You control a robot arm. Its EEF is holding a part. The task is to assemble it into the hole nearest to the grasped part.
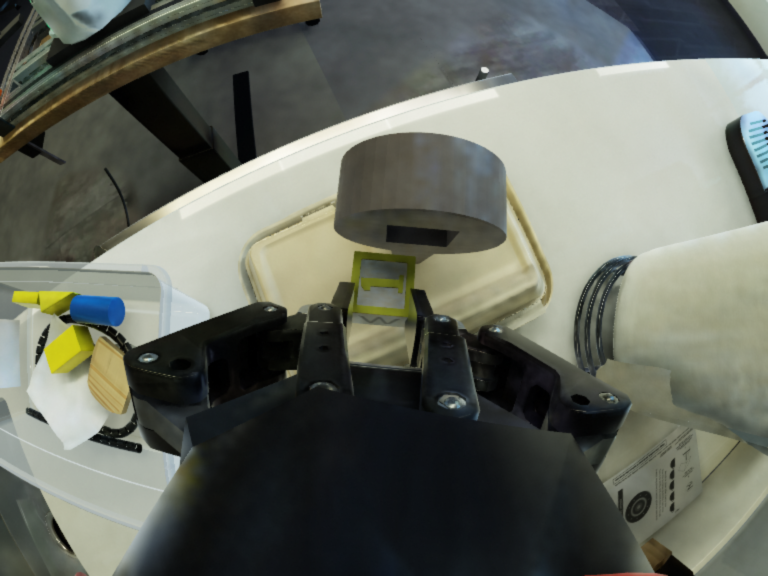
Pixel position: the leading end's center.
(384, 264)
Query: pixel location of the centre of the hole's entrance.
(419, 237)
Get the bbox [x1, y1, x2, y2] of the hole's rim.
[385, 224, 459, 247]
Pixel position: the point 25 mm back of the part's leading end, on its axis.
(379, 312)
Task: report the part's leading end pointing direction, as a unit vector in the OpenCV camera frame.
[0.08, -0.96, 0.26]
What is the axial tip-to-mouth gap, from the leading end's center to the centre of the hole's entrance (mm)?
12 mm
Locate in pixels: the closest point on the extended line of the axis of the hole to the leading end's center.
(418, 261)
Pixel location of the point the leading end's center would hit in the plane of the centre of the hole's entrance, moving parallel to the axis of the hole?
(385, 241)
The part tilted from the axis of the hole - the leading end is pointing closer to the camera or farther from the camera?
farther
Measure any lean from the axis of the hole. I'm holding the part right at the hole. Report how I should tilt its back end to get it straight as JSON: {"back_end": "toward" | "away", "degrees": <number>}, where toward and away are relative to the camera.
{"back_end": "away", "degrees": 10}
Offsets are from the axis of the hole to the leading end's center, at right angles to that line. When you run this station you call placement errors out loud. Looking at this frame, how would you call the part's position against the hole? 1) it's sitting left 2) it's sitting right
1
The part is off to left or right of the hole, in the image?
Left
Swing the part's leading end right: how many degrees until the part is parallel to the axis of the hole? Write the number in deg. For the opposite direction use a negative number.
0
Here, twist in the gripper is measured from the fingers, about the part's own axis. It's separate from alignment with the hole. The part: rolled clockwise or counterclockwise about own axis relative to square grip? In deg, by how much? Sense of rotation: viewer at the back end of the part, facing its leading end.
counterclockwise, 2°
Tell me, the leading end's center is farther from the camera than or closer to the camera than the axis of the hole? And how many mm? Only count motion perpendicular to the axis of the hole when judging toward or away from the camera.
farther, 15 mm
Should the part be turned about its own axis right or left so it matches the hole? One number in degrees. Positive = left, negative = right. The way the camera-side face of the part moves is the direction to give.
+1
